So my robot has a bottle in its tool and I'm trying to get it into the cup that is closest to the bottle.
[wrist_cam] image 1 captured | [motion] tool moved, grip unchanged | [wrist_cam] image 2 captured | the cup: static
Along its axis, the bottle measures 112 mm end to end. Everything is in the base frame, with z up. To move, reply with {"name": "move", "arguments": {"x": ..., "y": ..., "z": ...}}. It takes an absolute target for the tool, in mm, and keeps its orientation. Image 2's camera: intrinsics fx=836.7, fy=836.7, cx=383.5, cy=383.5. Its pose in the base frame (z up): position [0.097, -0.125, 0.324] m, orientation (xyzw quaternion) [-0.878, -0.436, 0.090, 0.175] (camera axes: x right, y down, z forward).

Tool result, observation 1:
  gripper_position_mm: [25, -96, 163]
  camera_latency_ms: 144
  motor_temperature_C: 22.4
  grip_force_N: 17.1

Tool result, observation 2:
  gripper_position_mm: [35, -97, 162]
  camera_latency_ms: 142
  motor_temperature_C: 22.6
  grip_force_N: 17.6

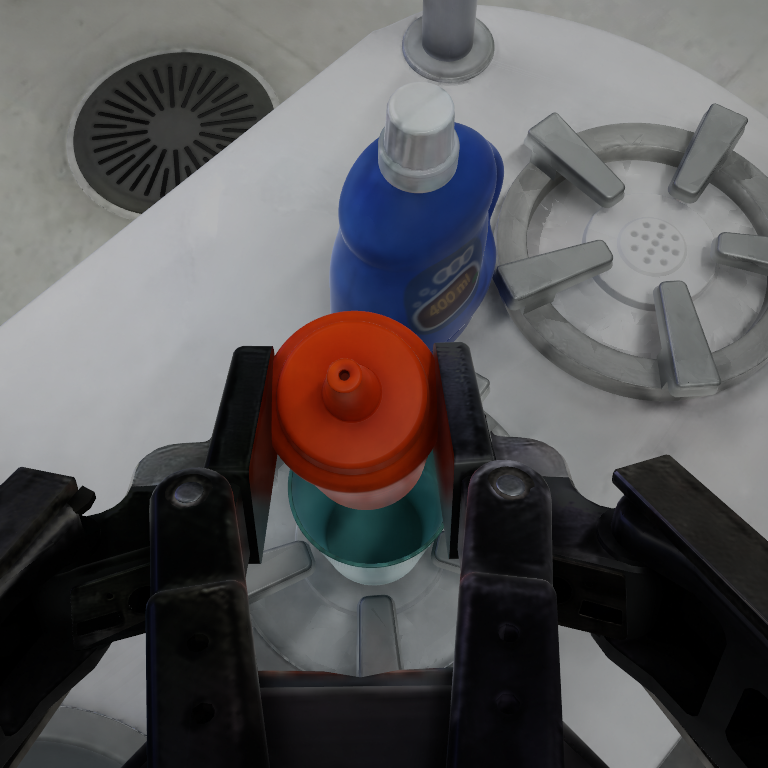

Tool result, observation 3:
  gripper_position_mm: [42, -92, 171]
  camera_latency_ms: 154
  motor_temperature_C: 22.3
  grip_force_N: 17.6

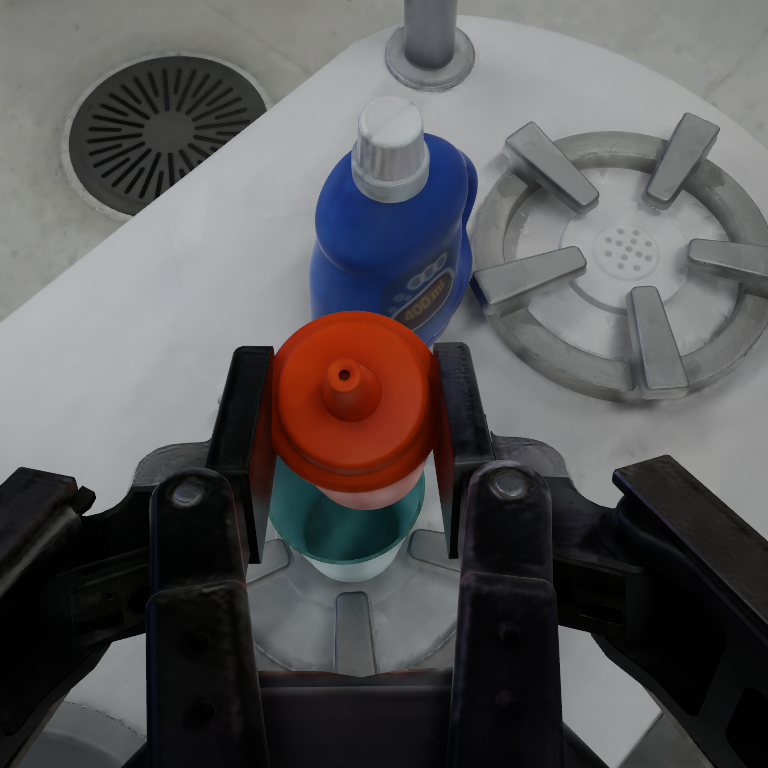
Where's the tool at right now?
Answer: [42, -92, 171]
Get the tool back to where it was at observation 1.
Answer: {"name": "move", "arguments": {"x": 25, "y": -96, "z": 163}}
